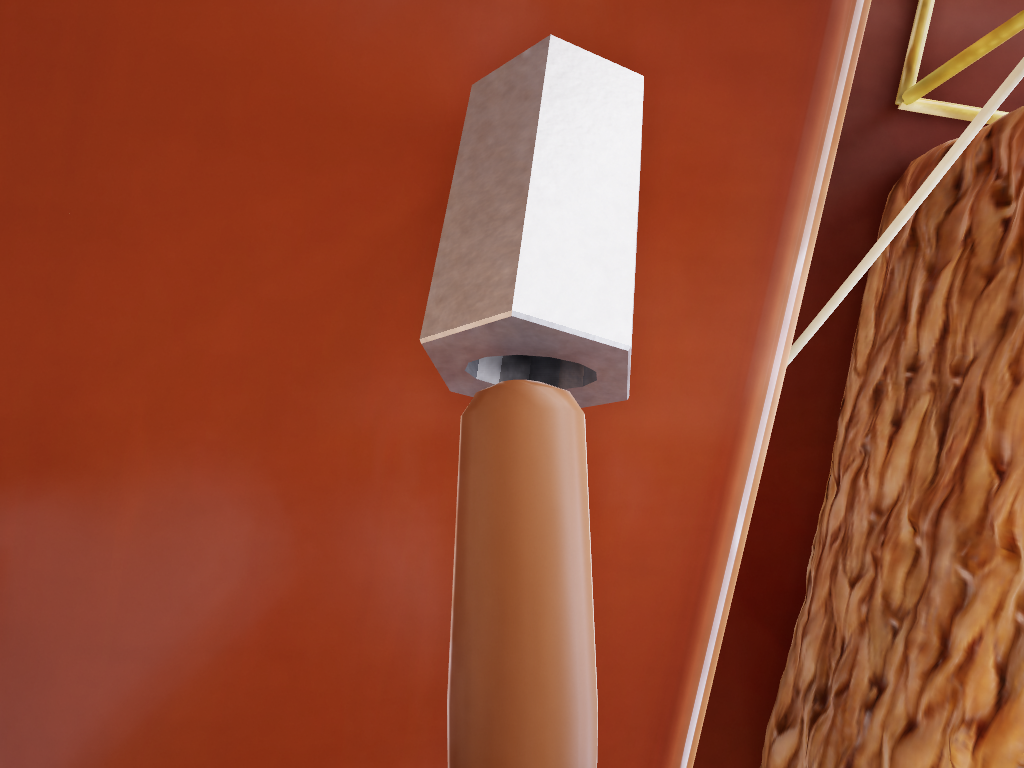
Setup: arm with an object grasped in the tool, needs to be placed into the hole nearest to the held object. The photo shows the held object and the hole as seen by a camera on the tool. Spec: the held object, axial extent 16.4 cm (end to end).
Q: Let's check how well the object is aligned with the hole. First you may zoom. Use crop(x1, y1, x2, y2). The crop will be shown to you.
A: crop(220, 198, 790, 768)
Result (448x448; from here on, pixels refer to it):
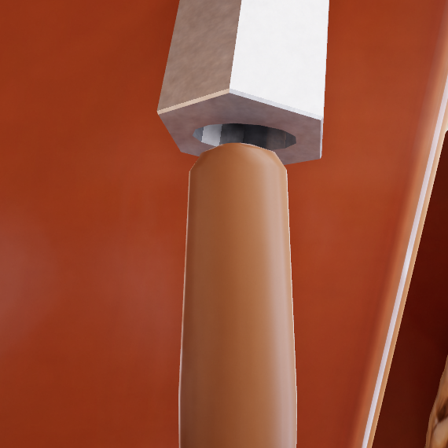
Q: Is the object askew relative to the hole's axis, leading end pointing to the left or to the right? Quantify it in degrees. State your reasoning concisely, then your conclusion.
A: Leading end at [237, 148]
30 mm back along its center line: [236, 334]
If it were straight, that would be at [213, 335]
The difference has a component of 23.1 px to the right
At about 6.57 px/mm, that's 23.1 / 6.57 = 3.5 mm
Its rear end leans asin(3.5 / 30) = 7° that way, so its leading end points to the left
Answer: 7° left
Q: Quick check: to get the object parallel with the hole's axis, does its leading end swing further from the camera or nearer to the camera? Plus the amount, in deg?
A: 12° further
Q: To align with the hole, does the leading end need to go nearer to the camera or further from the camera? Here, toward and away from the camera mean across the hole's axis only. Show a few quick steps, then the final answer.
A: Leading end at [237, 148], hole at [243, 137]
Gap along the axis ≈ 3.8 mm
Pushed straight in, it lands at [239, 129]
Its miss has a component of 8.3 px nearer to the camera
Scale that way ≈ 2.41 px/mm
Offset = 8.3 / 2.41 = 3.4 mm
Answer: Further
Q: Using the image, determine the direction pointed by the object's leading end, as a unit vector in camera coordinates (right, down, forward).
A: [0.01, -0.98, 0.20]
